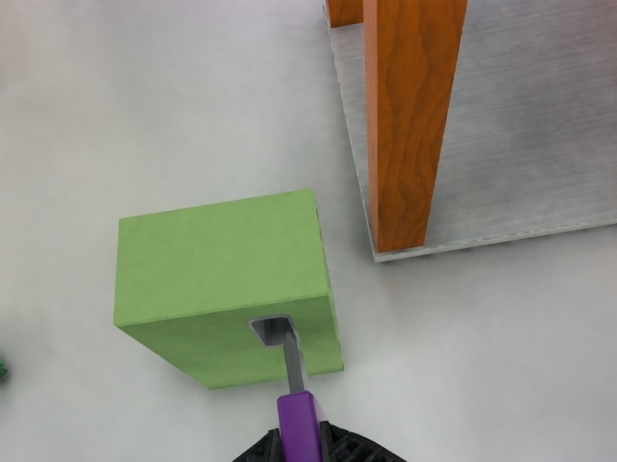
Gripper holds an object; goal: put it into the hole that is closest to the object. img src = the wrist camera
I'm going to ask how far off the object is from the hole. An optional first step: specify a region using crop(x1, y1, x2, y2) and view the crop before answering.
crop(150, 192, 420, 462)
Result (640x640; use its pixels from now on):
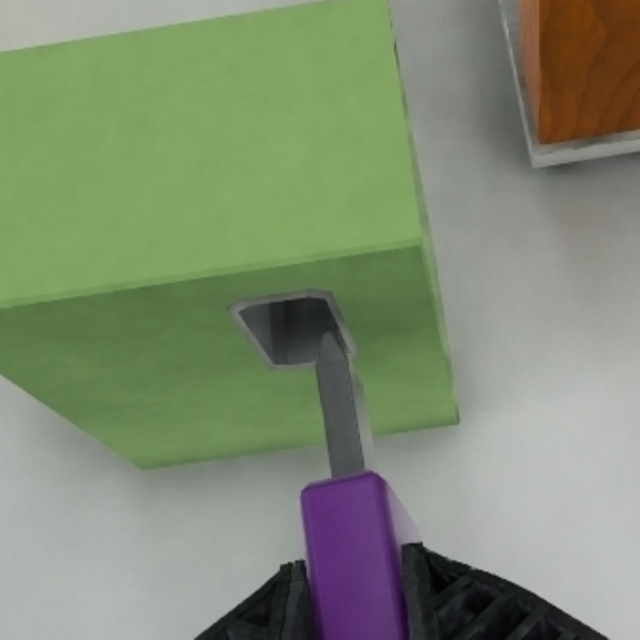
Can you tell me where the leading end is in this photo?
[334, 343]
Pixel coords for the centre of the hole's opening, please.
[297, 333]
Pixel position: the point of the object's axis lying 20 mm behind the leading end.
[363, 521]
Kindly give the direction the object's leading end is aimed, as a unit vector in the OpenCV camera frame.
[-0.17, -0.82, 0.54]
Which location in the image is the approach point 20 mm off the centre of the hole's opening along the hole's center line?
[314, 512]
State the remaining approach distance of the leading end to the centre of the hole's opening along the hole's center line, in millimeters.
2.3 mm
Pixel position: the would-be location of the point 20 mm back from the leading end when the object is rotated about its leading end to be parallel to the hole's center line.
[354, 526]
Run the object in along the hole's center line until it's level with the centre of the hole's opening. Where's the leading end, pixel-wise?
[332, 323]
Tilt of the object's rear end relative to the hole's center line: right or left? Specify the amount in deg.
3 deg right
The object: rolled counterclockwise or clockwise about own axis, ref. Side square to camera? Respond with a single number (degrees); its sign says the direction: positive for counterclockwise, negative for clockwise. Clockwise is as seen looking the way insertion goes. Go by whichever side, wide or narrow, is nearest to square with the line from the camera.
8
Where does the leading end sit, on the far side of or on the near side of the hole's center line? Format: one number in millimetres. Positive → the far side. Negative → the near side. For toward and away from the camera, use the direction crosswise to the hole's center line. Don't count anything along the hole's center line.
-2.6
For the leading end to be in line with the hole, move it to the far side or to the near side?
far side
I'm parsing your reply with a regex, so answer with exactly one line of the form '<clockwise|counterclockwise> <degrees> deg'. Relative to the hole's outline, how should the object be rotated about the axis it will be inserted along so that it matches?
clockwise 3 deg
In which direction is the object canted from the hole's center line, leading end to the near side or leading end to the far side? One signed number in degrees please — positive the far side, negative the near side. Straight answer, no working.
5
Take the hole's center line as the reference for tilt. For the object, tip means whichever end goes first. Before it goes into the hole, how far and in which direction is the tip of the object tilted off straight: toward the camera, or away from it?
5° away from the camera
